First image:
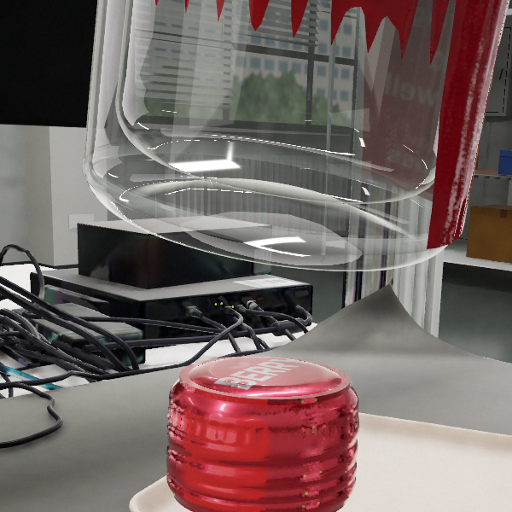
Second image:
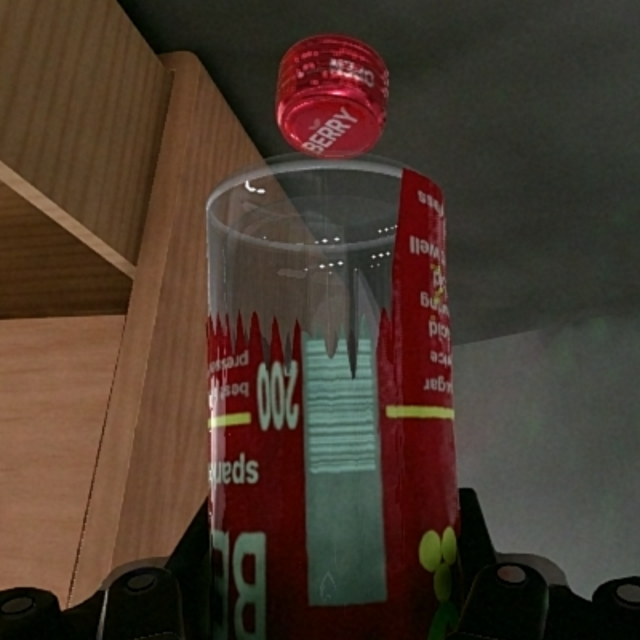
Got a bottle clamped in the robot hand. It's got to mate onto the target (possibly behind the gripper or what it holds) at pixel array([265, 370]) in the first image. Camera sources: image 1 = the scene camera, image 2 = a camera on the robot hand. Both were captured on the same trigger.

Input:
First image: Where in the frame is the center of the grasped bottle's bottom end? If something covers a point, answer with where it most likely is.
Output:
[271, 220]
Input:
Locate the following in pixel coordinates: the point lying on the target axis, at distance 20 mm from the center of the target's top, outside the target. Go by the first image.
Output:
[269, 231]
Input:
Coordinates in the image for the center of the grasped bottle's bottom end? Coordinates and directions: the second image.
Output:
[324, 195]
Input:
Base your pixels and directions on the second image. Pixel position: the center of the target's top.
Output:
[329, 132]
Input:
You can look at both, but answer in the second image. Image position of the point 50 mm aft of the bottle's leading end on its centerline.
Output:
[331, 412]
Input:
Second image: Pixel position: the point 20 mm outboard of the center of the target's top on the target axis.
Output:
[323, 202]
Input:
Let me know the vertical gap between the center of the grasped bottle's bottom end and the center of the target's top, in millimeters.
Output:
21 mm
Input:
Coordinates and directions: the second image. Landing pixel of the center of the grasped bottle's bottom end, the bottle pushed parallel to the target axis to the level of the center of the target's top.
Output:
[331, 120]
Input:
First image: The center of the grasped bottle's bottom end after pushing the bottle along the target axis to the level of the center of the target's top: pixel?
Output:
[267, 362]
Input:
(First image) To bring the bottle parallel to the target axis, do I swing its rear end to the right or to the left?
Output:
left
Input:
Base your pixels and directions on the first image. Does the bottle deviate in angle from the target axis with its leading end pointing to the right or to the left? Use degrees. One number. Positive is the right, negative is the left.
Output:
-6
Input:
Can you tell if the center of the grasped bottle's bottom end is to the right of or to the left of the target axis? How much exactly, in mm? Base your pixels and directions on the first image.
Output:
0 mm
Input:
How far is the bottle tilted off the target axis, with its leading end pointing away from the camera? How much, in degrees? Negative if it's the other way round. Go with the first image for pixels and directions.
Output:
9
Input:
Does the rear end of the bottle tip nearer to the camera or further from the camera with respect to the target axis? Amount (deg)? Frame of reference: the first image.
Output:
nearer, 9°
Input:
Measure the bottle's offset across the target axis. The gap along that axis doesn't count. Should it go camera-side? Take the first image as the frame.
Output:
Yes.
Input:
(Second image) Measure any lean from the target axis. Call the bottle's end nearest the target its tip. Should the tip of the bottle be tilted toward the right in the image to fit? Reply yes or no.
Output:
yes
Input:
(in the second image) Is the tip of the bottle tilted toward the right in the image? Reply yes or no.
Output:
no
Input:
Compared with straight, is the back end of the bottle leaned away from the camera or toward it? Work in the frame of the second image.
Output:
Away from the camera
